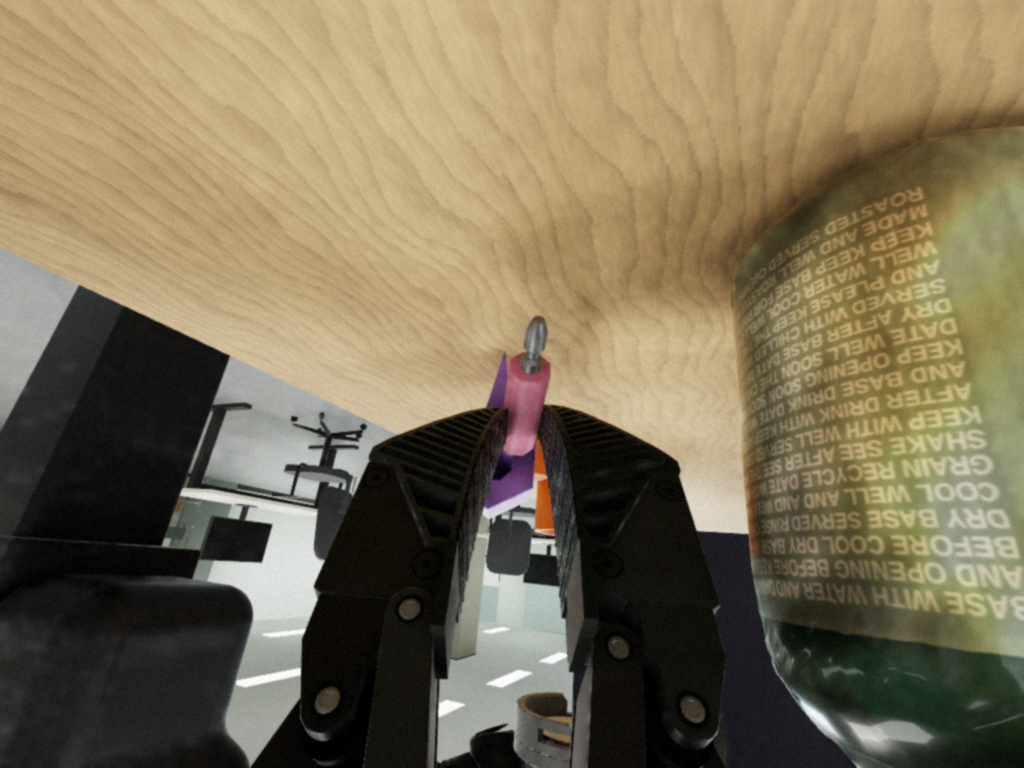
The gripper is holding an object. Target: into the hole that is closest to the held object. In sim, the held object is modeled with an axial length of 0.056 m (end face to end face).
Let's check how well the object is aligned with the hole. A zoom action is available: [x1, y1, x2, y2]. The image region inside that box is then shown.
[400, 330, 590, 520]
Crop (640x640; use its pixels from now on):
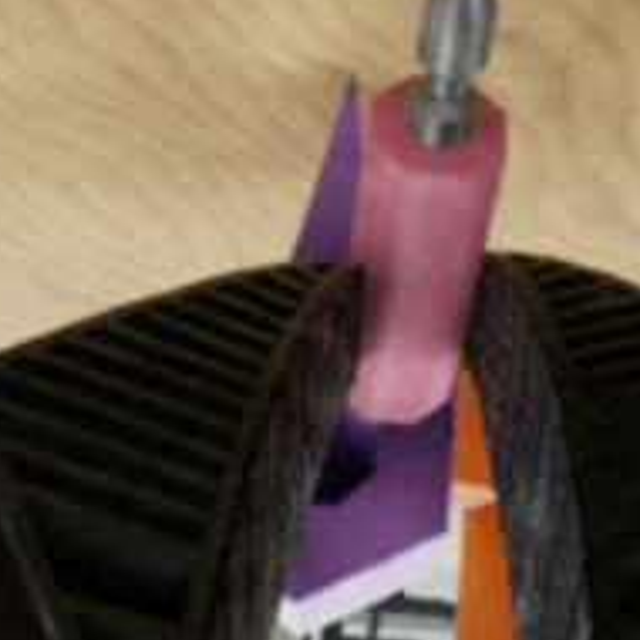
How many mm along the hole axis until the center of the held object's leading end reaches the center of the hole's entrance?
Unclear when looking along the axis: roughly 0 to 13 mm. A look from the side would help.
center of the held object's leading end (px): (392, 374)
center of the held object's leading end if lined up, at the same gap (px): (313, 430)
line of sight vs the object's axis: 35°
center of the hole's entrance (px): (313, 435)
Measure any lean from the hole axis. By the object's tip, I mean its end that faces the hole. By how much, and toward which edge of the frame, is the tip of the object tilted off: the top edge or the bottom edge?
20° toward the bottom edge
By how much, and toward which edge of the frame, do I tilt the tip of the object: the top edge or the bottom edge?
20° toward the top edge
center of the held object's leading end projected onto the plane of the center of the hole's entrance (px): (391, 380)
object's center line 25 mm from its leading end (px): (420, 221)
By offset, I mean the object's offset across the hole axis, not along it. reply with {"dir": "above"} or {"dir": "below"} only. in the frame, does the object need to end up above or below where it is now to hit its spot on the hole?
{"dir": "below"}
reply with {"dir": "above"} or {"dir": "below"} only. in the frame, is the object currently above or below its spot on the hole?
{"dir": "above"}
